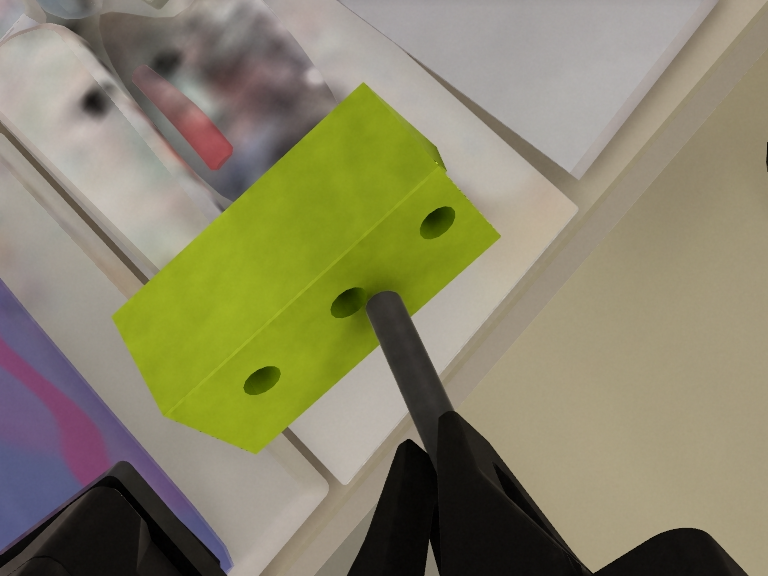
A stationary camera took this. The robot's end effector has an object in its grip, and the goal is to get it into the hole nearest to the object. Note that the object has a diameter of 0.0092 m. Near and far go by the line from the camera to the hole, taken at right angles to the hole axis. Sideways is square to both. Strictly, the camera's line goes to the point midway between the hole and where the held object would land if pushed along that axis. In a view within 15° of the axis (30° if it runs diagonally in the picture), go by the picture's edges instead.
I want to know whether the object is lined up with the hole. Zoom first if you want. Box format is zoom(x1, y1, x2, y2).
zoom(250, 220, 450, 420)
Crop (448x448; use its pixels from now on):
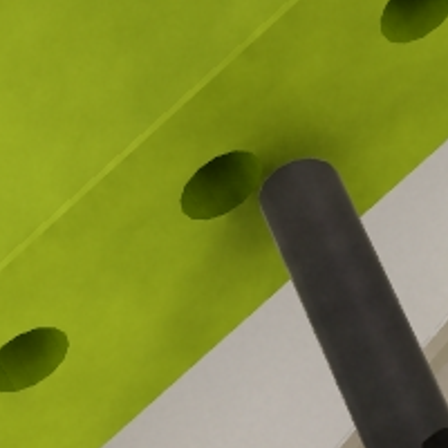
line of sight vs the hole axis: 55 degrees
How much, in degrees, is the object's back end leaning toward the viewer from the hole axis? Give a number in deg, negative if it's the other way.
+6
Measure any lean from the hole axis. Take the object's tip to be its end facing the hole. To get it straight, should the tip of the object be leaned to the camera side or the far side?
Lean it 6° to the camera side.
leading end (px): [296, 184]
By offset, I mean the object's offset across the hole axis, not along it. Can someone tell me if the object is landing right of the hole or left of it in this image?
It's landing right of it.
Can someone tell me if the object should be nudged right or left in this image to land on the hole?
It should be nudged left.
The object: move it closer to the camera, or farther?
Closer
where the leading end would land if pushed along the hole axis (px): [283, 166]
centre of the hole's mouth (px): [221, 185]
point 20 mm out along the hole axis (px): [316, 317]
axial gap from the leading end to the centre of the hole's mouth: 2.9 mm
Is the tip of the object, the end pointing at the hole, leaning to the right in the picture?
Yes
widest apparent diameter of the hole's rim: 93 px
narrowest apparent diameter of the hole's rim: 53 px
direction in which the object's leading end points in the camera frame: [-0.32, -0.69, 0.65]
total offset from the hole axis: 7.7 mm
